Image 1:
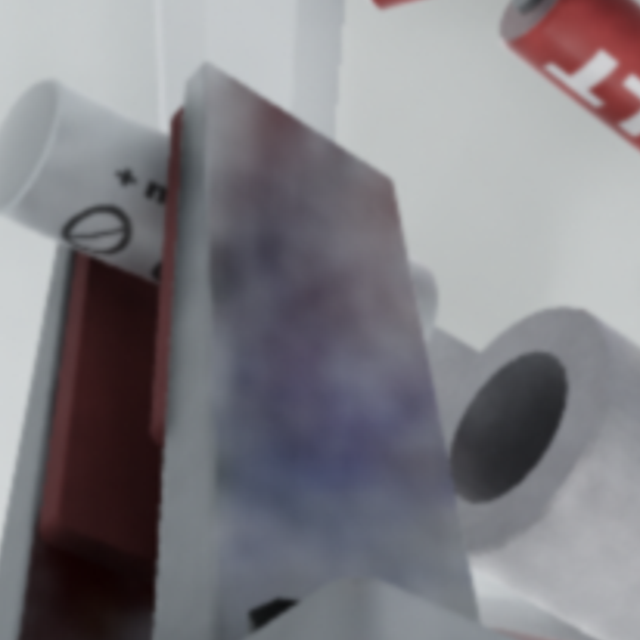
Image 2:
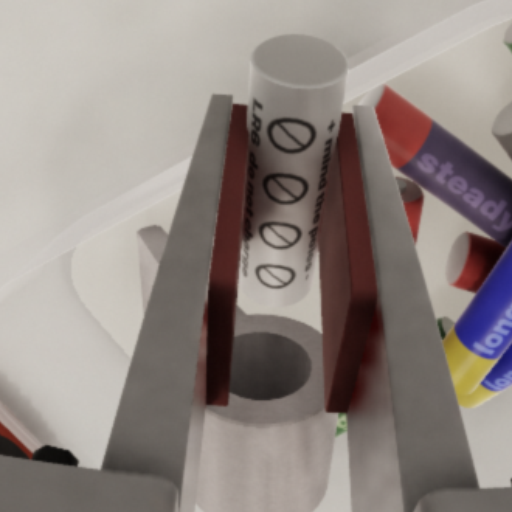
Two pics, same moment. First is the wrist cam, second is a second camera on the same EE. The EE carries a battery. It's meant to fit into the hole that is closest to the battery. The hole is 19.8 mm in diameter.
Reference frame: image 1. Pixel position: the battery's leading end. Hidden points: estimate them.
(407, 323)
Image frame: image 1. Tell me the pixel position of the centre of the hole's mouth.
(505, 426)
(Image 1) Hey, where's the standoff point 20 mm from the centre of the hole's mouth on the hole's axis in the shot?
(371, 342)
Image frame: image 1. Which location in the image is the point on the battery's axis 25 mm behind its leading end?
(232, 242)
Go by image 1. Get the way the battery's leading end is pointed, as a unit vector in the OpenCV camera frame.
[0.78, 0.34, 0.53]
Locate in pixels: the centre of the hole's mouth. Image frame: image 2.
(261, 364)
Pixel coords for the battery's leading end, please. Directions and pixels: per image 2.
(274, 285)
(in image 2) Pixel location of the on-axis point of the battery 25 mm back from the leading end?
(285, 188)
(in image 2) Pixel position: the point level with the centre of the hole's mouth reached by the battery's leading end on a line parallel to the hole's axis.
(271, 350)
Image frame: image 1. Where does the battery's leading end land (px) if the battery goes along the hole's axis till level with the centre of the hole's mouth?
(514, 391)
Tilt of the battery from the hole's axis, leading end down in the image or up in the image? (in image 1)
up
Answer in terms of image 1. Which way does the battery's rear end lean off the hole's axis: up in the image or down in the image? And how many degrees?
6.2° down
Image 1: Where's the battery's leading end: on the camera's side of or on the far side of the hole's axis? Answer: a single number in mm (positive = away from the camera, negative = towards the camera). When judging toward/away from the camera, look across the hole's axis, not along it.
2.5
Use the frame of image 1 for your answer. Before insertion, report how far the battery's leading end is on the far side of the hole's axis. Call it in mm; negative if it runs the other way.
2.5
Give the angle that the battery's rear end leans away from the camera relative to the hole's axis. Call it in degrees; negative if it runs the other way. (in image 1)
-13.2
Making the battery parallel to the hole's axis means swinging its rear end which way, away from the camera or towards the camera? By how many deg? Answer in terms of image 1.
13.2° away
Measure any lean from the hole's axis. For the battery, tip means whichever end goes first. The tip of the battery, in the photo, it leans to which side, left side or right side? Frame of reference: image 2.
left
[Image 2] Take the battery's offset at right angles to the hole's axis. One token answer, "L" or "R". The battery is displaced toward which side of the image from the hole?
R
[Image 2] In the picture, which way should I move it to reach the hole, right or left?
left
